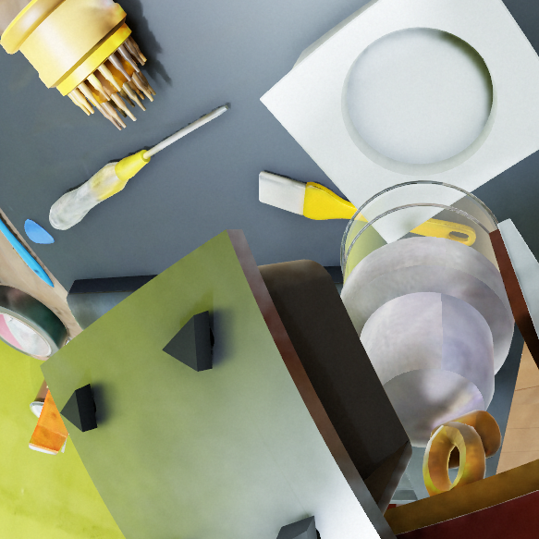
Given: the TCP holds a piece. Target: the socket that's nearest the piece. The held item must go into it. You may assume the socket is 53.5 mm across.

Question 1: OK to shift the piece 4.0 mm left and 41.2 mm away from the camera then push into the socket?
No. That move goes the wrong way. Swing the piece's rear end 4 degrees away from the camera, pivoting on its leading end. Move the piece 4.0 mm left and 41.2 mm towards the camera. Then push it straight in.
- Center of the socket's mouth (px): [418, 104]
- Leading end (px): [423, 258]
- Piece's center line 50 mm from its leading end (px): [426, 358]
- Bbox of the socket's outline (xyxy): [340, 27, 497, 175]
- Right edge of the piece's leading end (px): [505, 261]
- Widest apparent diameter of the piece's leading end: 165 px
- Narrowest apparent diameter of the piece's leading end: 147 px

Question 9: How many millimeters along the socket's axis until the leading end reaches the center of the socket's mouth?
Can't tell exactly from nearly end-on: probably 22 to 40 mm. A side view would settle it.
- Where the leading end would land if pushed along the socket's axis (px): [424, 211]
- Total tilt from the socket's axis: 4 degrees
